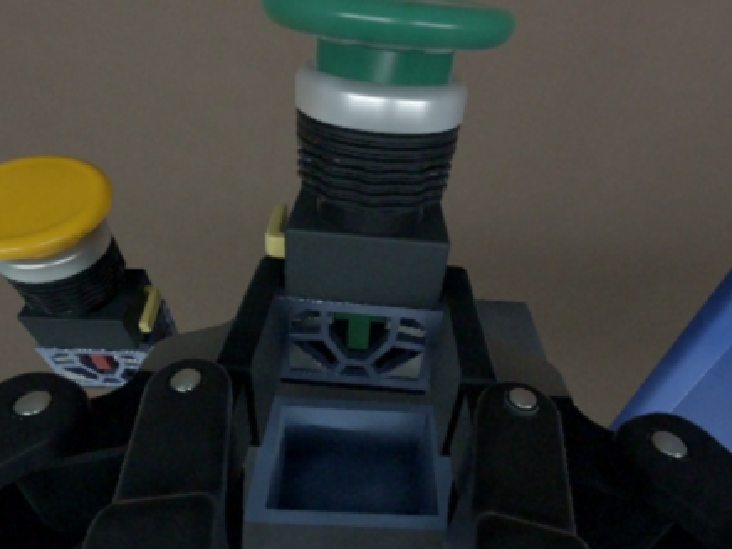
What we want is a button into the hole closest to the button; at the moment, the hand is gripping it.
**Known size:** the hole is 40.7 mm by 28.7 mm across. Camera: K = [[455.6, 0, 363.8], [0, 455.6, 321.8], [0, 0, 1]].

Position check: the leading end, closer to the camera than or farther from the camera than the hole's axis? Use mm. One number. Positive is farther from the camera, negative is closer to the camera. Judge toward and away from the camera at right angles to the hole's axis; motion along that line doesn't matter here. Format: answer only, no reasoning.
17.7
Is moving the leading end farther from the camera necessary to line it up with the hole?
no
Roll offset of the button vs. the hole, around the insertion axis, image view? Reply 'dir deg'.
cw 2
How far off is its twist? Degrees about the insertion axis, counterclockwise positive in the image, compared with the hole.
-2
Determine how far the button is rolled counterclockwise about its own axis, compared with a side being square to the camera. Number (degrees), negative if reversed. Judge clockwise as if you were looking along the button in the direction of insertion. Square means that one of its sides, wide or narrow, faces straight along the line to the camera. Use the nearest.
1
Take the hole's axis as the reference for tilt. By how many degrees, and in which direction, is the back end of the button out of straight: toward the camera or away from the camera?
7°, away from the camera
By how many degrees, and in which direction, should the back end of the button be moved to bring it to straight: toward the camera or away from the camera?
7°, toward the camera
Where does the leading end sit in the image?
(355, 360)
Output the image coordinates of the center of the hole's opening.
(354, 456)
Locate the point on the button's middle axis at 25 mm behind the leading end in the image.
(363, 277)
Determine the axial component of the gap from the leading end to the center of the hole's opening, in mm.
16.9
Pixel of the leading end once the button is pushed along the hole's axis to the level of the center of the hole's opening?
(351, 399)
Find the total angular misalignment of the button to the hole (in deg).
7
